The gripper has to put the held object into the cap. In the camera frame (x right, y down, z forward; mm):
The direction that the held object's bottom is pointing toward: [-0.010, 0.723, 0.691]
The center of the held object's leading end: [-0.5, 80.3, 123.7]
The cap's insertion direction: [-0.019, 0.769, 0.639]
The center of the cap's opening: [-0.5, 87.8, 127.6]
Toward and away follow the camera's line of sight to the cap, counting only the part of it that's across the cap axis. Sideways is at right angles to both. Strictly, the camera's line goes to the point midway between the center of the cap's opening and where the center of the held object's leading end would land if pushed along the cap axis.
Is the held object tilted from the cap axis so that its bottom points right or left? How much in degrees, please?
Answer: 0°
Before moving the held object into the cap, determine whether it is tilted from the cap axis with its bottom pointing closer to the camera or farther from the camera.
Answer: farther
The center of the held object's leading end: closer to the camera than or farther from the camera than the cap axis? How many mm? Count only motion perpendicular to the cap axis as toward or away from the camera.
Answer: farther, 1.8 mm
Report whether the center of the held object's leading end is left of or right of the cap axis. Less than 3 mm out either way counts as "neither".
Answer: neither
